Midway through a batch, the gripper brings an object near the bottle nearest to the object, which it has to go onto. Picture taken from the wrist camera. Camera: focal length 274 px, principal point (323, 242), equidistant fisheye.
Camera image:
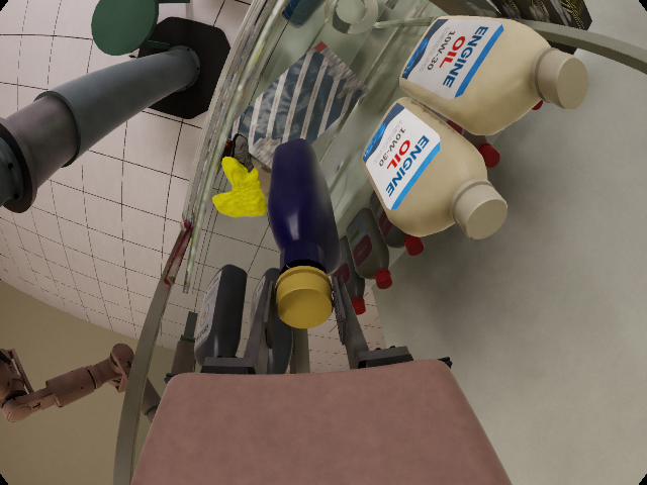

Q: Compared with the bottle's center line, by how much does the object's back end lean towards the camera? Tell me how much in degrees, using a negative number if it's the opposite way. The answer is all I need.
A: 14
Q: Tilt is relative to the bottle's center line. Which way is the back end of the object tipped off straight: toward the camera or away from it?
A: The back end is tipped toward the camera.
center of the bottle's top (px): (303, 275)
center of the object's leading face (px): (303, 289)
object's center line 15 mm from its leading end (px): (304, 301)
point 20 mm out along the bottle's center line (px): (304, 294)
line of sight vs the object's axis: 38°
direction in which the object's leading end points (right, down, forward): [-0.09, -0.47, 0.88]
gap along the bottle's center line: 15.0 mm
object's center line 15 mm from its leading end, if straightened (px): (304, 304)
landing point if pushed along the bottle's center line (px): (302, 275)
